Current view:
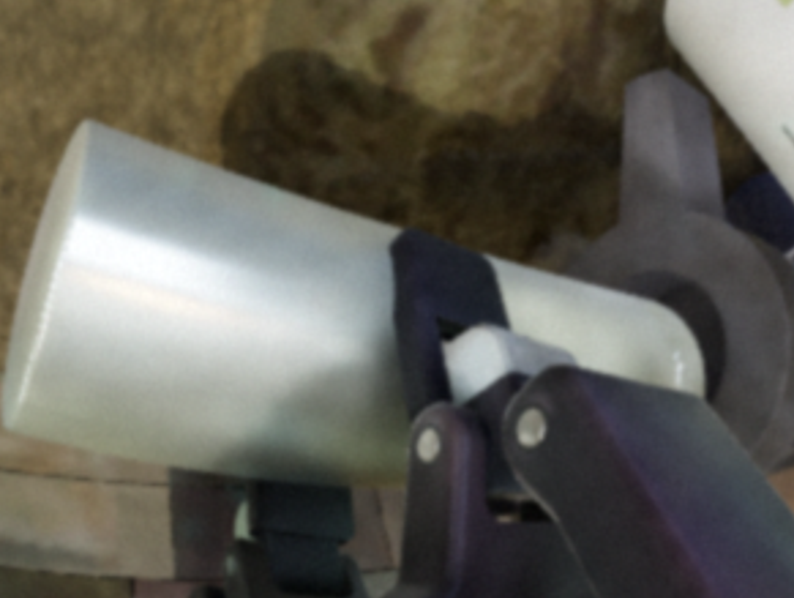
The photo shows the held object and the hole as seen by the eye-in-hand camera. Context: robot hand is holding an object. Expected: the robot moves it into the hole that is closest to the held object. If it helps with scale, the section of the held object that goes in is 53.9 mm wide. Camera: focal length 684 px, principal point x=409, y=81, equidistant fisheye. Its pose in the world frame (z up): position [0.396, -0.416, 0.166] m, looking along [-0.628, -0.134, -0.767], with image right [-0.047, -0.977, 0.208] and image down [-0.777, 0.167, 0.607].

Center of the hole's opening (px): x=647, y=357
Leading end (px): x=623, y=391
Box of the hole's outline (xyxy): [577, 270, 726, 445]
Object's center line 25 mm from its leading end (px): x=566, y=385
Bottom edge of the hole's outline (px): x=632, y=444
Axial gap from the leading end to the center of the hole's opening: 1.62 cm
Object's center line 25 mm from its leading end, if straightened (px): x=567, y=386
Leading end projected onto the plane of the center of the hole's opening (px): x=653, y=393
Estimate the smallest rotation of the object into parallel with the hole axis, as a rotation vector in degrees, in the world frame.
[1, -1, -1]
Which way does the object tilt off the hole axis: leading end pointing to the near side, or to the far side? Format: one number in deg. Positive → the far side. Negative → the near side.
-1.1
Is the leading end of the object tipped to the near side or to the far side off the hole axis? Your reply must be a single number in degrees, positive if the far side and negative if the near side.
-1.1
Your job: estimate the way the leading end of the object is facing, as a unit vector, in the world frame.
[-0.62, -0.78, 0.01]
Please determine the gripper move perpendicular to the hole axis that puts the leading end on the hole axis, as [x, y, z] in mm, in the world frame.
[2.4, -2.0, -11.4]
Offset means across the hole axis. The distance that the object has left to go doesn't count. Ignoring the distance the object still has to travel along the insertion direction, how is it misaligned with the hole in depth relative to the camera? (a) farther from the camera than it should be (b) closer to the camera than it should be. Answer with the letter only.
b
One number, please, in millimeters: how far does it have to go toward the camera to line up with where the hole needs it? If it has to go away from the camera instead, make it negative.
-4.6 mm
